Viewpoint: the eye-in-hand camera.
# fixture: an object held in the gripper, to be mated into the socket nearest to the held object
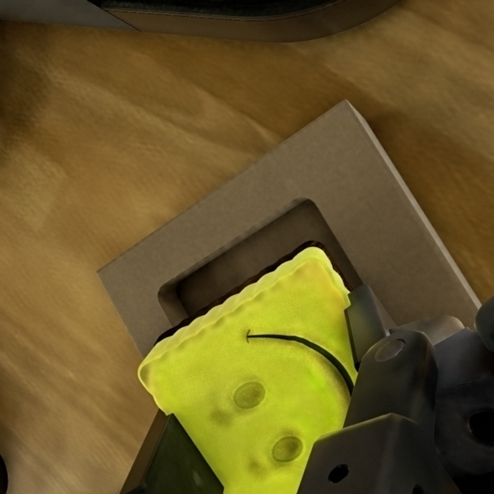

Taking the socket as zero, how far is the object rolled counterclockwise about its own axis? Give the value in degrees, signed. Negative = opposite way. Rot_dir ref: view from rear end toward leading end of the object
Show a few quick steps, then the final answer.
Across its leading end, its midline runs from [207, 418] to [374, 319]
Matched to the socket, that would run from [206, 417] to [375, 320]
So it's rolled about 1° counterclockwise
Final answer: +1
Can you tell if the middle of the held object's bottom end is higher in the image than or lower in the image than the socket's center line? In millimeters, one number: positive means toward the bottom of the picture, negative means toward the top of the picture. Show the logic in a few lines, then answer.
Leading end at [288, 370], socket at [275, 330]
Gap along the axis ≈ 12.7 mm
Pushed straight in, it lands at [300, 358]
Its miss has a component of 26.5 px toward the bottom of the picture
Scale that way ≈ 3.52 px/mm
Offset = 26.5 / 3.52 = 7.5 mm
Final answer: +7.5
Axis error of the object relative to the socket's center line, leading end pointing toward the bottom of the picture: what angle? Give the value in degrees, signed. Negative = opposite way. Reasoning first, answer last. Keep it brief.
Leading end at [288, 370]
20 mm back along its center line: [285, 404]
If it were straight, that would be at [264, 393]
The difference has a component of 9.4 px toward the bottom of the picture
At about 4.36 px/mm, that's 9.4 / 4.36 = 2.2 mm
Its rear end leans asin(2.2 / 20) = 6° that way, so its leading end points toward the top of the picture
Final answer: -6
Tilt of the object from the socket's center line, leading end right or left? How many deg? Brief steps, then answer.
Leading end at [288, 370]
20 mm back along its center line: [285, 404]
If it were straight, that would be at [264, 393]
The difference has a component of 19.6 px right
At about 4.29 px/mm, that's 19.6 / 4.29 = 4.6 mm
Its rear end leans asin(4.6 / 20) = 13° that way, so its leading end points left
Final answer: left, 13°
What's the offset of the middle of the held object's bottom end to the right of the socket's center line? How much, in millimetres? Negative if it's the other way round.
+7.2
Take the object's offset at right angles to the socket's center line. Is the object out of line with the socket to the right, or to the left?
right
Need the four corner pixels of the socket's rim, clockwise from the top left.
[152, 291], [307, 190], [419, 375], [246, 460]
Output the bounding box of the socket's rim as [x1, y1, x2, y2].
[152, 190, 419, 460]
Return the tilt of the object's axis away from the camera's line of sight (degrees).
22°
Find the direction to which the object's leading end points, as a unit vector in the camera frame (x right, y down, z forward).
[0.11, -0.17, 0.98]
